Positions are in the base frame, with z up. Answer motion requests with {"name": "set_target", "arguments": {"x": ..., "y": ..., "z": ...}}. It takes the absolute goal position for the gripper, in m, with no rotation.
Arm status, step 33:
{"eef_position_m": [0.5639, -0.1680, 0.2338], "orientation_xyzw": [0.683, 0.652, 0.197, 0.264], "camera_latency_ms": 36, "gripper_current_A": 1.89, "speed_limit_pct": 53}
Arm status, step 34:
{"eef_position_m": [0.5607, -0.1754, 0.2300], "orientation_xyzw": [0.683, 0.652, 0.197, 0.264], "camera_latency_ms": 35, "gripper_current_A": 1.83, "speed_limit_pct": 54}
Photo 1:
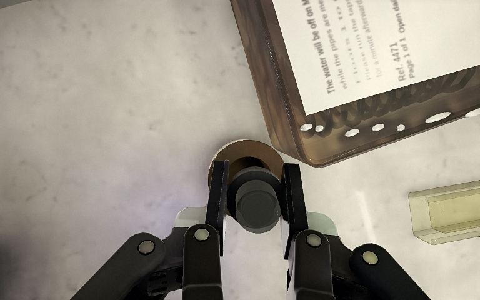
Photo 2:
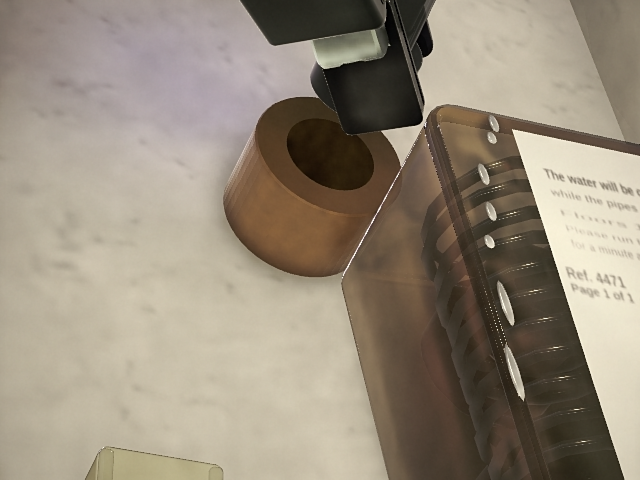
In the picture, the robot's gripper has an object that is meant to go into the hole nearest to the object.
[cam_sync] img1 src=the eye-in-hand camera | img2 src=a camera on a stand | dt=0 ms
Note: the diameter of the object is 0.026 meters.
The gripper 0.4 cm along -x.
{"name": "set_target", "arguments": {"x": 0.5567, "y": -0.1754, "z": 0.2300}}
